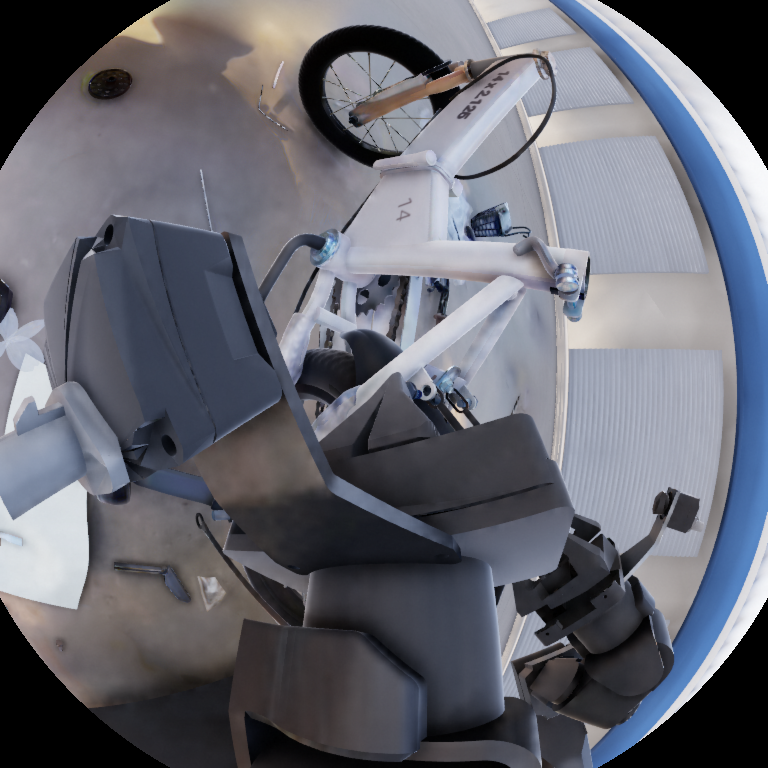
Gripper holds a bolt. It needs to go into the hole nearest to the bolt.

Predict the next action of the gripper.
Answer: Swing the bolt's back end 11° farther from the camera, pivoting on its leading end. Shift the bolt 3.5 mm up in the image and 3.1 mm closer to the camera. Then slide it straight in.
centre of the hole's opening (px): (425, 390)
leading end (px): (417, 394)
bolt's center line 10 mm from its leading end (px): (411, 392)
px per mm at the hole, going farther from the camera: 1.4
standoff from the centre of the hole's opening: 2.9 mm
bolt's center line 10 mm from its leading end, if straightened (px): (409, 392)
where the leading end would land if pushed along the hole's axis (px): (420, 395)
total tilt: 11°
